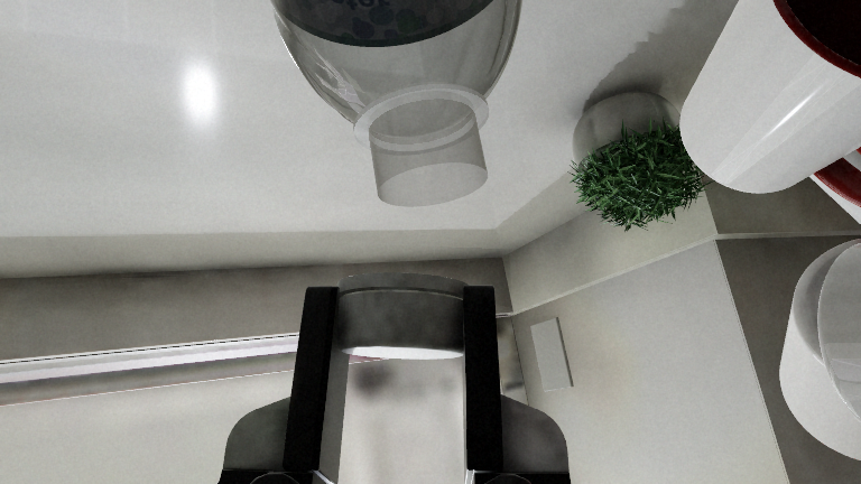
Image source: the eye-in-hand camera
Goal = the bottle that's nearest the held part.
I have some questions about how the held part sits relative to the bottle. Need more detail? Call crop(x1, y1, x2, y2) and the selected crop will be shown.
crop(190, 40, 630, 480)
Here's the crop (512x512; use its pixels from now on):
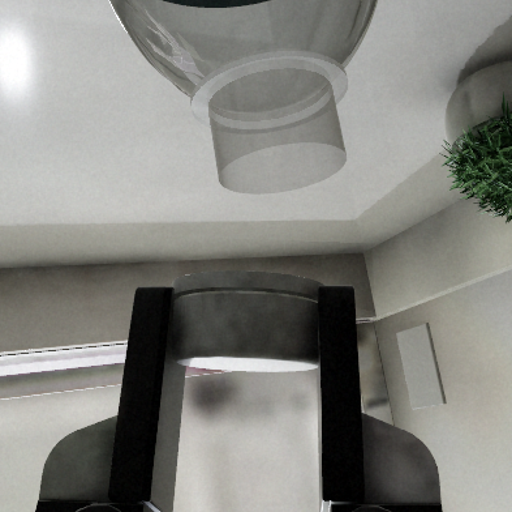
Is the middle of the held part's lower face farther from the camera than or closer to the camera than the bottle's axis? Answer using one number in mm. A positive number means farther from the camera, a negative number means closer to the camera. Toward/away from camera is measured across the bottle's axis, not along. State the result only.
5.5
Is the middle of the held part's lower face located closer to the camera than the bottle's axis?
no
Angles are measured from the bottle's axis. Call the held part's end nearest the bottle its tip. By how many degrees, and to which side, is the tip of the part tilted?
11° to the right
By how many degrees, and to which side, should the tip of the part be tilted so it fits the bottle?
11° to the left
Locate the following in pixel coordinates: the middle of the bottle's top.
(270, 101)
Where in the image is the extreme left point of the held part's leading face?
(172, 285)
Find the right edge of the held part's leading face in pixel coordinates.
(328, 289)
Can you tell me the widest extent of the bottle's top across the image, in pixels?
159
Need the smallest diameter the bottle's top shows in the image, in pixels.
73
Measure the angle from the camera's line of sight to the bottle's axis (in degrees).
64
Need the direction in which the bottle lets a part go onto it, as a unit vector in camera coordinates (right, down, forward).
[-0.16, -0.95, 0.27]
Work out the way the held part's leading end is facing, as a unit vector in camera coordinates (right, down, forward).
[0.03, -0.96, 0.27]
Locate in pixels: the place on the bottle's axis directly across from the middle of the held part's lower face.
(300, 273)
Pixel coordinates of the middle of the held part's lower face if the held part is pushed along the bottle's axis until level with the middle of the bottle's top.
(224, 121)
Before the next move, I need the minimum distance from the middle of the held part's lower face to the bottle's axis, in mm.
11.4
